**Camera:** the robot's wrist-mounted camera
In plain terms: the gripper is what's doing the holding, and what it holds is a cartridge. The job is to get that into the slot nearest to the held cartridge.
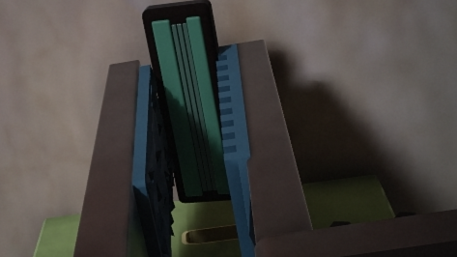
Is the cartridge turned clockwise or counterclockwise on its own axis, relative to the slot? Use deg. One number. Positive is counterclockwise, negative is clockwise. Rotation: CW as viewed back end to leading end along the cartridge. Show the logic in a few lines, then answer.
Across its leading end, its midline runs from (180, 200) to (243, 195)
Matched to the slot, that would run from (179, 203) to (243, 193)
So it's rolled about 11° clockwise
=> -11
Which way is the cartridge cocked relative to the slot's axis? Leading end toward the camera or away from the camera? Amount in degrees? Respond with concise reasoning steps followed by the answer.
Leading end at (211, 198)
30 mm back along its center line: (184, 55)
If it were straight, that would be at (189, 51)
The difference has a component of 3.1 px toward the camera
At about 1.47 px/mm, that's 3.1 / 1.47 = 2.1 mm
Its back end leans asin(2.1 / 30) = 4° that way, so its leading end points away from the camera
=> Away, 4°
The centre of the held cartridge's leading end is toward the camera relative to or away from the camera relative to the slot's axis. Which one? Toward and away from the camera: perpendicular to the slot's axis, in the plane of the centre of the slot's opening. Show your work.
Leading end at (211, 198), slot at (219, 233)
Gap along the axis ≈ 7.0 mm
Pushed straight in, it lands at (216, 230)
Its miss has a component of 4.0 px away from the camera
Scale that way ≈ 2.22 px/mm
Offset = 4.0 / 2.22 = 1.8 mm
=> Away
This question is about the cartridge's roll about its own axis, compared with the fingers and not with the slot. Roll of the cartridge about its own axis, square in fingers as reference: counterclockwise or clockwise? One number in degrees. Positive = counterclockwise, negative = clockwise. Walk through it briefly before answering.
Across its leading end, its midline runs from (180, 200) to (243, 195)
Square in the fingers, that would run from (179, 202) to (243, 193)
So it's rolled about 10° clockwise
=> -10
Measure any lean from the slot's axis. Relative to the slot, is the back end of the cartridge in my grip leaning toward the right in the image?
No
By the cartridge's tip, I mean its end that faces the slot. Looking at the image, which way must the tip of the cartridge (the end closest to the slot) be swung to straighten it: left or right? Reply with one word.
left
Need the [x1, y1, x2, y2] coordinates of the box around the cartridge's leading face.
[178, 190, 244, 206]
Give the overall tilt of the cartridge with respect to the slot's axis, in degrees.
4°
